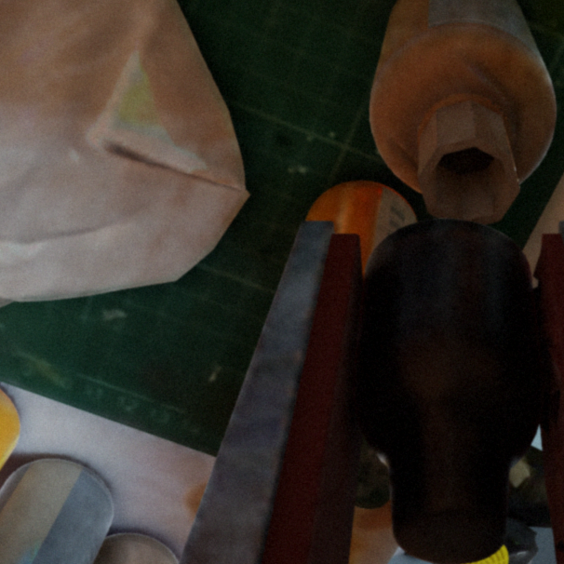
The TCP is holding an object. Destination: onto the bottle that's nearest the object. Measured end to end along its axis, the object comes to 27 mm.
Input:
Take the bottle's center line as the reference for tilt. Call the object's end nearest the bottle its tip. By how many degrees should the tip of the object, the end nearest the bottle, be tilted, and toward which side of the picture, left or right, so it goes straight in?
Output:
1.7° to the left

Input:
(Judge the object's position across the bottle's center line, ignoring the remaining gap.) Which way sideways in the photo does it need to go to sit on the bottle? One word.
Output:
right

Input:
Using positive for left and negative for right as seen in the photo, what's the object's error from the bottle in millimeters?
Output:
+3.5 mm

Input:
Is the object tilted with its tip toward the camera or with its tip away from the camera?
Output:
It's tilted 15.0° with its tip toward the camera.

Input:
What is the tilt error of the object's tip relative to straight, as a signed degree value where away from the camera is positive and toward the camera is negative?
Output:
-15.0°
